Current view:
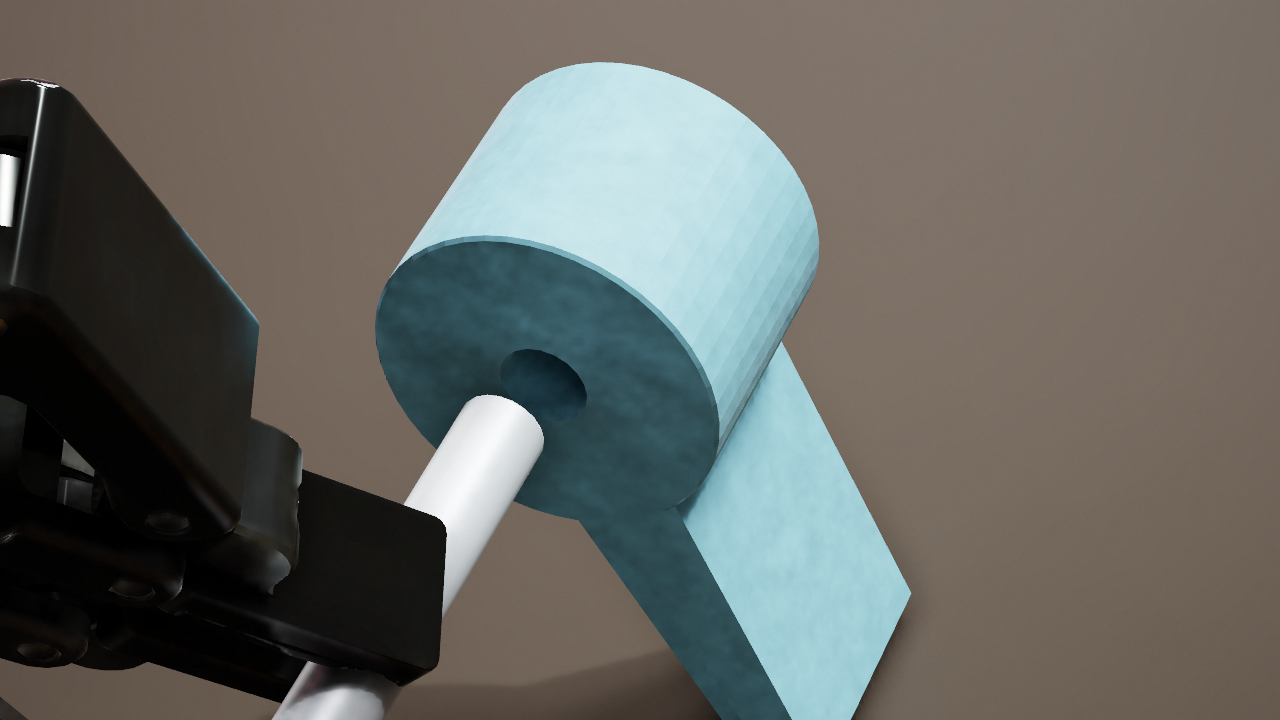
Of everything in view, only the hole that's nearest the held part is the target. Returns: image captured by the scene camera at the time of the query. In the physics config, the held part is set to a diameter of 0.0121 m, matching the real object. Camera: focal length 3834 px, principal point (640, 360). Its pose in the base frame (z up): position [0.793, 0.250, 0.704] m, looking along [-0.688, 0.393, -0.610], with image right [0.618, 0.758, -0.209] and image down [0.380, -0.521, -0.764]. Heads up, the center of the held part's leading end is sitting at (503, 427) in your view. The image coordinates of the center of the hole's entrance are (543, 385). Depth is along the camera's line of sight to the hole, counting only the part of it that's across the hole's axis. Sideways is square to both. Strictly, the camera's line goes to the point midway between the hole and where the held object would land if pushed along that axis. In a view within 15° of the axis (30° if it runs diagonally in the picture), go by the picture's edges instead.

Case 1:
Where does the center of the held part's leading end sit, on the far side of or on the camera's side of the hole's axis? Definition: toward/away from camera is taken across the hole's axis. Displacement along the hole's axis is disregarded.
camera's side
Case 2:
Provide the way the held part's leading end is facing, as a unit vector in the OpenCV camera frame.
[0.37, -0.65, 0.67]
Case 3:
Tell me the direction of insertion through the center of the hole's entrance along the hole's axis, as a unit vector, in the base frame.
[-0.47, 0.88, 0.00]
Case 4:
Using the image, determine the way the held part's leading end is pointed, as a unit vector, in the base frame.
[-0.48, 0.88, 0.01]
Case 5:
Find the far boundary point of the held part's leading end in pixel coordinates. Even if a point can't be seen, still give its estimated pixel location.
(488, 452)
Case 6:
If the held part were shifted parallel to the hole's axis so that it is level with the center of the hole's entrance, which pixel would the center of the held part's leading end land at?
(540, 366)
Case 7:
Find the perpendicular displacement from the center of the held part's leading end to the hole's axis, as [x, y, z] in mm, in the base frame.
[-0.4, -0.2, -3.4]
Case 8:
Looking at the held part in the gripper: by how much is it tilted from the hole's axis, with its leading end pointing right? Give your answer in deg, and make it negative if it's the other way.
0
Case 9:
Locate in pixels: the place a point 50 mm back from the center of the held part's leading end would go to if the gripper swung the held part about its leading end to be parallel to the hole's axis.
(345, 686)
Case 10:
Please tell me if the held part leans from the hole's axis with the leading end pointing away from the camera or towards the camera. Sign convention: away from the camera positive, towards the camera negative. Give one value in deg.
0
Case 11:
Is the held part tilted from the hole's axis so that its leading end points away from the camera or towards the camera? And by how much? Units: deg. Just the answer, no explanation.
0 degrees
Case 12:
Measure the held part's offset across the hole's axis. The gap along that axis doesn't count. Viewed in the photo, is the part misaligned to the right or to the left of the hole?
Left
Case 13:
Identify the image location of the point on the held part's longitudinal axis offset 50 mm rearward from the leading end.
(346, 689)
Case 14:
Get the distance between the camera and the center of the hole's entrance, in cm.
52.6 cm
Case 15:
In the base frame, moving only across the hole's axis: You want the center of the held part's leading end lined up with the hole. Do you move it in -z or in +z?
-z
